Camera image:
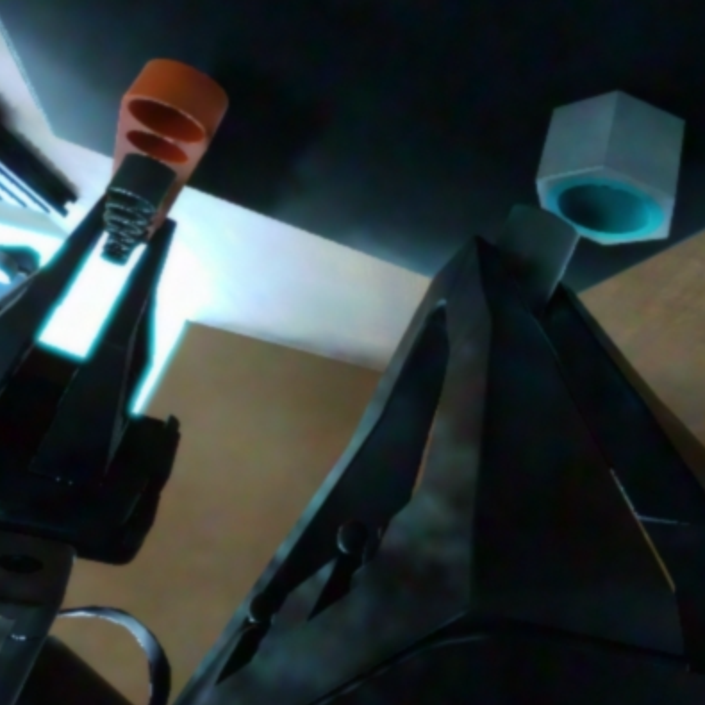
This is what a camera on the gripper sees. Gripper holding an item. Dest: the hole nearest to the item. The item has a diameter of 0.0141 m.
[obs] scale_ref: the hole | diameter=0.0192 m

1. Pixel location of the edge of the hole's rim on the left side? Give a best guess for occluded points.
[557, 200]
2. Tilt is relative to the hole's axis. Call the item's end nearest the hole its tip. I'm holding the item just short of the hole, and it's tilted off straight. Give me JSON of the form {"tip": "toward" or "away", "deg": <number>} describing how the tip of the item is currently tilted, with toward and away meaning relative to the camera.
{"tip": "toward", "deg": 14}
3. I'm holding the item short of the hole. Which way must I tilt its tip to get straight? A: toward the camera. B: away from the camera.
B
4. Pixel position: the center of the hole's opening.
[603, 210]
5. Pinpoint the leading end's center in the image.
[547, 218]
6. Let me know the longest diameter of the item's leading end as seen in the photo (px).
72
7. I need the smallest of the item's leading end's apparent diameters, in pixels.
16
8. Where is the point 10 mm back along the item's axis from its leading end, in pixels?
[525, 265]
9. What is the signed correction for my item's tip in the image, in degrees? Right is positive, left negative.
-12°
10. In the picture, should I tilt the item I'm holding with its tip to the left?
Yes
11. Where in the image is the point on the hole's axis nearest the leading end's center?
[598, 238]
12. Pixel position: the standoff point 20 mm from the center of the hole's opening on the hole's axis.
[586, 301]
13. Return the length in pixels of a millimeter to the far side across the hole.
2.4
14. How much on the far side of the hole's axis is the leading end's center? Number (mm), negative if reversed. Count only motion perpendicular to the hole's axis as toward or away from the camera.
-3.7
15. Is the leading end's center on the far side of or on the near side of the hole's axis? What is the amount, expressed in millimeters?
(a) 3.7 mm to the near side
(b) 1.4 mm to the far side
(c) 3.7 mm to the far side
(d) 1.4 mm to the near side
a
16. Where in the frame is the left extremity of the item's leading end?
[514, 204]
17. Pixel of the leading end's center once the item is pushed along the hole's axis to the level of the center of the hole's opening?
[554, 190]
